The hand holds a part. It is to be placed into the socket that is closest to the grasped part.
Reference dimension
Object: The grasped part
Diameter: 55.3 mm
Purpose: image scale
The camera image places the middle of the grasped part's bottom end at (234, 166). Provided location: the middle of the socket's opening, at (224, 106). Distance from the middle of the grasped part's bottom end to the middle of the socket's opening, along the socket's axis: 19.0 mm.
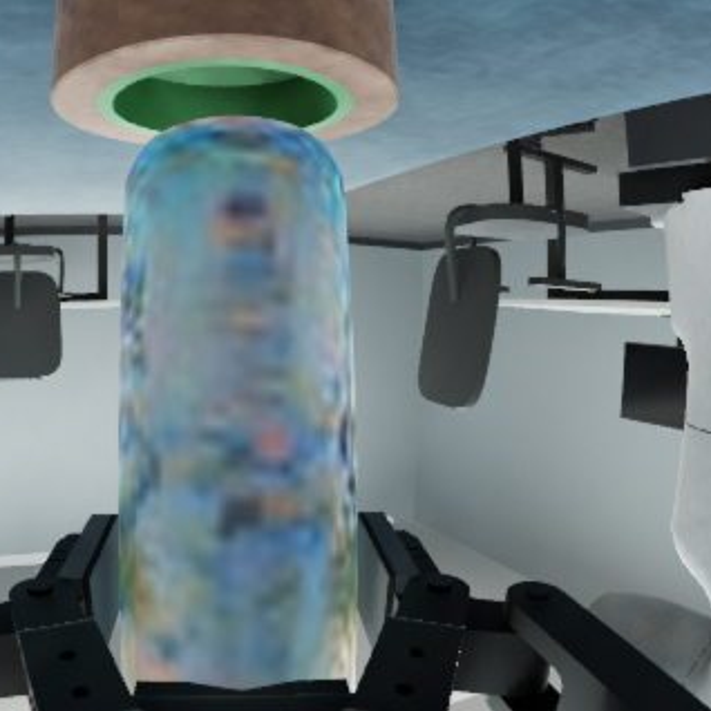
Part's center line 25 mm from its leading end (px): (235, 254)
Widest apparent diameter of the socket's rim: 225 px
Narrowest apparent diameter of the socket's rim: 71 px
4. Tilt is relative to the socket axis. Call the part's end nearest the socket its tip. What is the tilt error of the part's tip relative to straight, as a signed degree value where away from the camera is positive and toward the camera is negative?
+15°
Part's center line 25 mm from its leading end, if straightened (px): (234, 260)
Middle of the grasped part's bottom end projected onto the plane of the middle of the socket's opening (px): (233, 98)
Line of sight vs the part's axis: 62°
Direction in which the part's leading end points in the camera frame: [-0.01, -1.00, 0.09]
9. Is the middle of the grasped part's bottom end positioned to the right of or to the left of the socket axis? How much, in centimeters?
0.24 cm right
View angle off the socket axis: 71°
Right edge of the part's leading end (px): (332, 167)
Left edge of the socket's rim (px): (113, 110)
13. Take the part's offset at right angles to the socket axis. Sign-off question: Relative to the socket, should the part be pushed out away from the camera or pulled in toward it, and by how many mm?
Out away from the camera, 7.2 mm
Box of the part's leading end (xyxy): [134, 113, 333, 206]
